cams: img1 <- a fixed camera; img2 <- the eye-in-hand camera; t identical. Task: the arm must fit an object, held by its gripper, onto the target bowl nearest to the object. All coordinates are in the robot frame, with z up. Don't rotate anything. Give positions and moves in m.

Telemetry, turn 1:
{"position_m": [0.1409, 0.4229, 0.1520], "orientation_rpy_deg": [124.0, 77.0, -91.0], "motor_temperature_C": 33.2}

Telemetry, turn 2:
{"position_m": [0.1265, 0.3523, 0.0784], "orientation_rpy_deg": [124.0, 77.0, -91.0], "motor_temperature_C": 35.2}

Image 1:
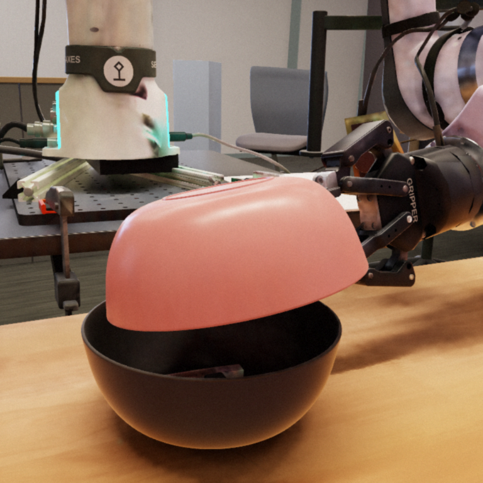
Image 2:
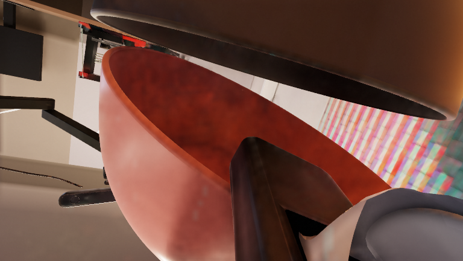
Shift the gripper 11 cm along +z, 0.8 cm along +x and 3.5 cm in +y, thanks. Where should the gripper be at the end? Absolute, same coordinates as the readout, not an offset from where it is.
[0.1345, 0.3873, 0.1884]
